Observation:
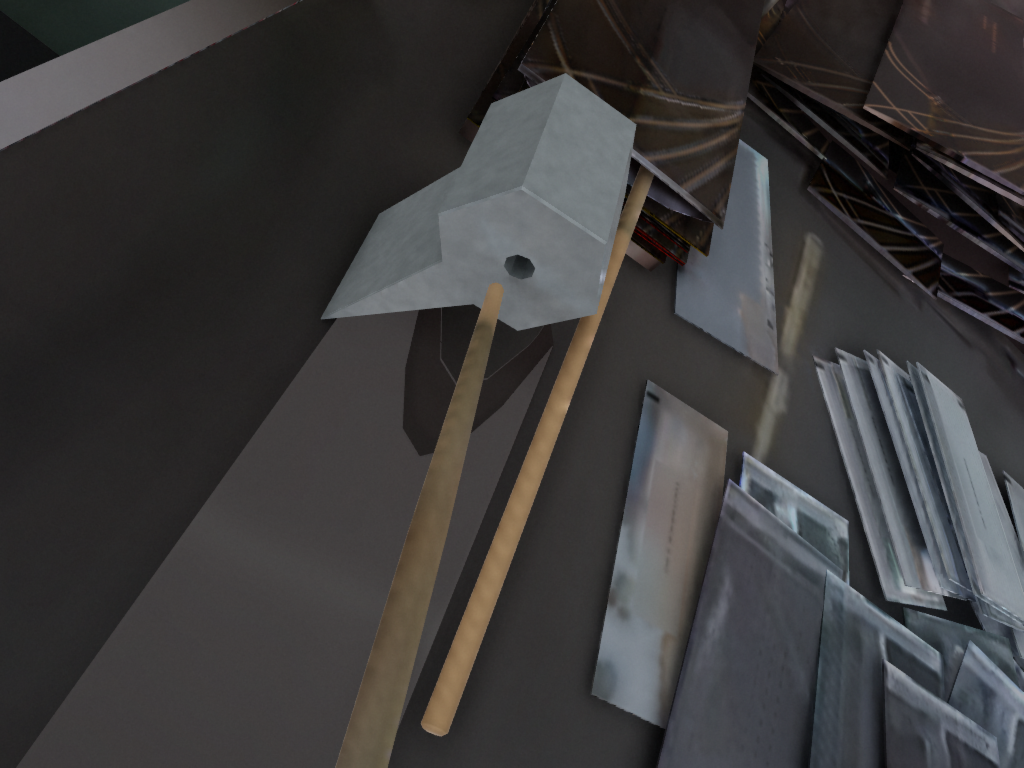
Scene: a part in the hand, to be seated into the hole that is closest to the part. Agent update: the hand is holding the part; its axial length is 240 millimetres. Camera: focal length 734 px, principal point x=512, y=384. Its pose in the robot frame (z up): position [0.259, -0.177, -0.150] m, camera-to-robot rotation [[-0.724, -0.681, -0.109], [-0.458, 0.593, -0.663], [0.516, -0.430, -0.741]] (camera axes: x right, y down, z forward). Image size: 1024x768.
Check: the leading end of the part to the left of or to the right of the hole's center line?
left
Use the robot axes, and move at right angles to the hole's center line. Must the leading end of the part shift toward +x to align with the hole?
no
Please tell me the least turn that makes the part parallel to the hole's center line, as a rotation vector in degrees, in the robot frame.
[-13, -4, 1]
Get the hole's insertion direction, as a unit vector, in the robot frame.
[0.28, -0.96, 0.00]
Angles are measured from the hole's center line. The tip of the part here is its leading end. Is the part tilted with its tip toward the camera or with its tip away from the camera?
It's tilted 13° with its tip away from the camera.
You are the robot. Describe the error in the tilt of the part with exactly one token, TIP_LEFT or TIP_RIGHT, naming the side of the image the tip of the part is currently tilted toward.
TIP_LEFT
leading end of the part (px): x=496, y=287
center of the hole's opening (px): x=519, y=267
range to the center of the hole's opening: 14.6 cm
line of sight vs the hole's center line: 44°
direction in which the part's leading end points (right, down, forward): [0.13, -0.63, 0.77]
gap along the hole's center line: 6.9 mm
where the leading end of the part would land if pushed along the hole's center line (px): x=505, y=263
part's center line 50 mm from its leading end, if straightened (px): x=412, y=513
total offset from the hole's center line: 2.9 mm
